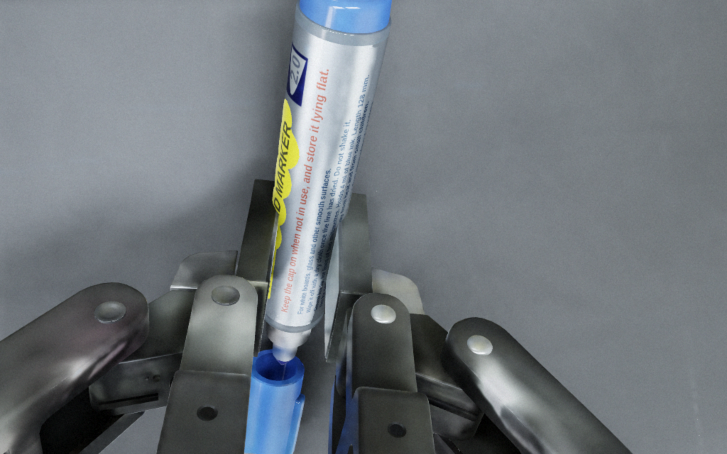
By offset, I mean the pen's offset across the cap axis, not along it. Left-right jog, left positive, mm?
1.6 mm
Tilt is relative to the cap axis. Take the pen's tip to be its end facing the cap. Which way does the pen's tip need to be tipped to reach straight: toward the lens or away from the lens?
Toward the lens, by 18°.
